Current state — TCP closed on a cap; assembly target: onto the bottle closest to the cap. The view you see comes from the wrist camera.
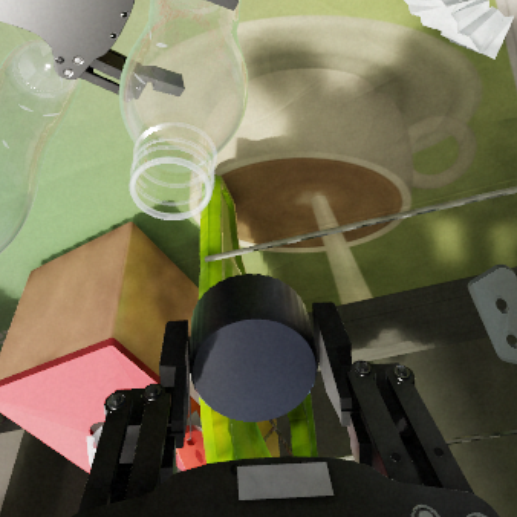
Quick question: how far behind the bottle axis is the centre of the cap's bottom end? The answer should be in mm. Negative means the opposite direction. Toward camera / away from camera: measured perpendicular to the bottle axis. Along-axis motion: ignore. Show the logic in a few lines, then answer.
Leading end at [249, 324], bottle at [170, 191]
Gap along the axis ≈ 42.4 mm
Pushed straight on, it lands at [245, 223]
Its miss has a component of 28.4 px away from the viewer
Scale that way ≈ 1.79 px/mm
Offset = 28.4 / 1.79 = 15.9 mm
Final answer: 15.9

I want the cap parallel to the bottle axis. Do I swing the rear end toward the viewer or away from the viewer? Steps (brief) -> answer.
Leading end at [249, 324]
10 mm back along its center line: [252, 350]
If it were straight, that would be at [250, 355]
The difference has a component of 4.5 px toward the viewer
At about 1.89 px/mm, that's 4.5 / 1.89 = 2.4 mm
Its rear end leans asin(2.4 / 10) = 14° that way, so its leading end points away from the viewer
Final answer: Away

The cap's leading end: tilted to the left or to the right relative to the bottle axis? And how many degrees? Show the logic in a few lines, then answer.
Leading end at [249, 324]
10 mm back along its center line: [252, 350]
If it were straight, that would be at [250, 355]
The difference has a component of 0.9 px to the right
At about 3.09 px/mm, that's 0.9 / 3.09 = 0.3 mm
Its rear end leans asin(0.3 / 10) = 2° that way, so its leading end points to the left
Final answer: 2 degrees left

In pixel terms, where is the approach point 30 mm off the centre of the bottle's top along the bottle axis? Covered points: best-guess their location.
[162, 257]

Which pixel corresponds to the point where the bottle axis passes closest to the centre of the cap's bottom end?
[158, 290]
